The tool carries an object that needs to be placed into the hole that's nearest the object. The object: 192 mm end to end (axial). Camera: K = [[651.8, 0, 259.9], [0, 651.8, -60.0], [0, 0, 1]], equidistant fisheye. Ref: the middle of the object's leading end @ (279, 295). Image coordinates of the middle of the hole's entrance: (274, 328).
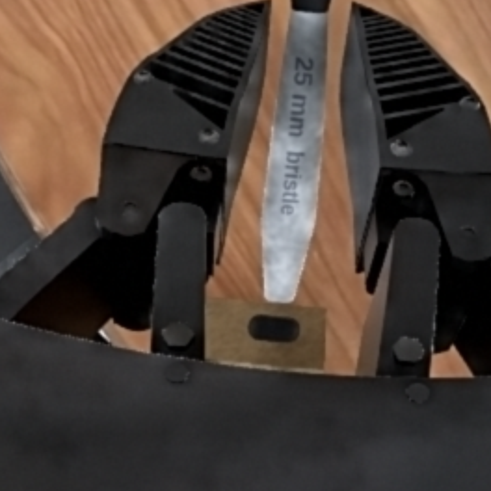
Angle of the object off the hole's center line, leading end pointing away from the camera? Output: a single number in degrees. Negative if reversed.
-15

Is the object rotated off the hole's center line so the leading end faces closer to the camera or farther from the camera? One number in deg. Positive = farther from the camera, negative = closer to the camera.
-15

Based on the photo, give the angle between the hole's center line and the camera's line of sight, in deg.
30 degrees

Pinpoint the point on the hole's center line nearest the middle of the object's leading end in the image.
(278, 296)

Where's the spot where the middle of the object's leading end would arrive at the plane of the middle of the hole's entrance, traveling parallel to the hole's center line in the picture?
(275, 327)
